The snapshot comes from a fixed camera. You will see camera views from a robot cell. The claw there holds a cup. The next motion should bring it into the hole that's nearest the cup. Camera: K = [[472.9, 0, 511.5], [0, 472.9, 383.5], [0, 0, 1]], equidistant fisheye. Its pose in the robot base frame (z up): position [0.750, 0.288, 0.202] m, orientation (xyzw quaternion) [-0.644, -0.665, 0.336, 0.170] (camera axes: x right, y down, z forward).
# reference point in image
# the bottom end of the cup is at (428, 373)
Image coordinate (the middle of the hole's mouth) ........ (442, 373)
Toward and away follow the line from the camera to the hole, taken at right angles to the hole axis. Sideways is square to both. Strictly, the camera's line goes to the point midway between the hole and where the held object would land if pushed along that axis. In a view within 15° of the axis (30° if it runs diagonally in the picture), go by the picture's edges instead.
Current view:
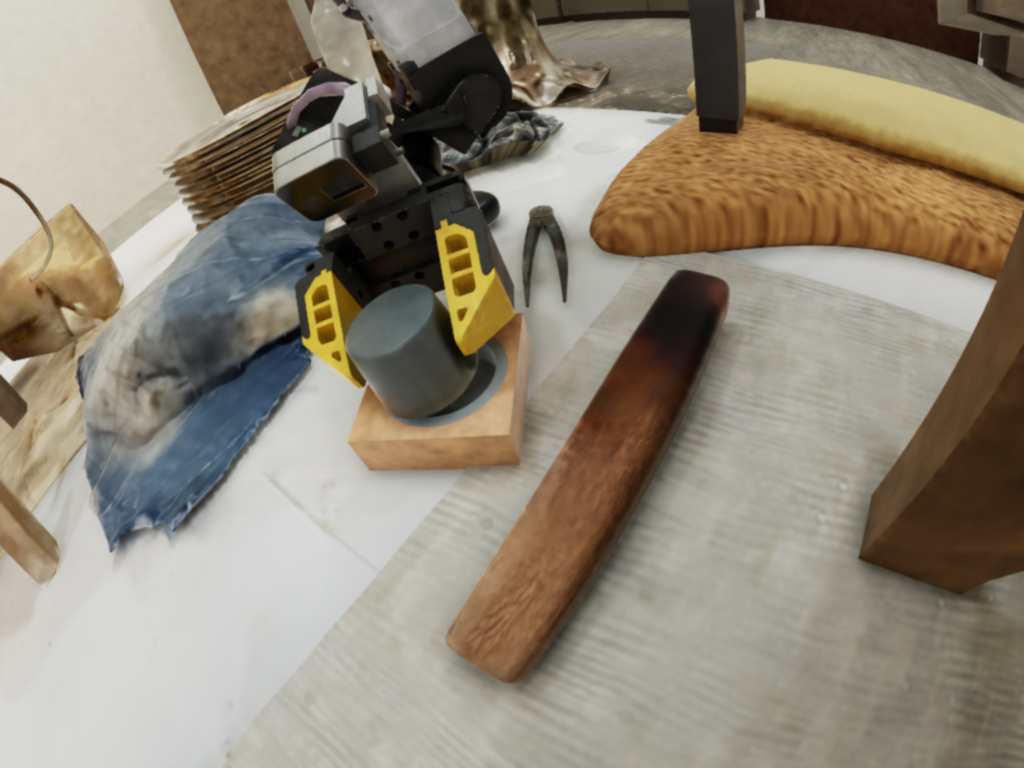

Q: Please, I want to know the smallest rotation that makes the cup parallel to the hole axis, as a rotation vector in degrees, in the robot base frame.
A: [-8, -4, 0]

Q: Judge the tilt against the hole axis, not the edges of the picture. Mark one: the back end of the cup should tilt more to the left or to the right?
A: right

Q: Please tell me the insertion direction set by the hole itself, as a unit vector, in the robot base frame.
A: [0.00, 0.00, -1.00]

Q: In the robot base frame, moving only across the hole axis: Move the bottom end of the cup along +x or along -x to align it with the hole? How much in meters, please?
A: -x, 0.0041 m

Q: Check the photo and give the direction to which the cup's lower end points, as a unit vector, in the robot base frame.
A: [-0.06, 0.14, -0.99]

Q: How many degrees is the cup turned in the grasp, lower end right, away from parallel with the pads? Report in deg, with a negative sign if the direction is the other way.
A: +3

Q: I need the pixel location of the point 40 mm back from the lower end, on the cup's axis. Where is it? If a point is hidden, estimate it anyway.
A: (390, 323)

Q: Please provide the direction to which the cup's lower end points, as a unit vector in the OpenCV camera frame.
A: [0.35, 0.60, 0.72]

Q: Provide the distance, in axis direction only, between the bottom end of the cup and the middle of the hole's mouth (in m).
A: 0.0047 m

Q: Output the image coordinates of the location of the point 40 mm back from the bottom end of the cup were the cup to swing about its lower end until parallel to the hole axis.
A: (402, 317)
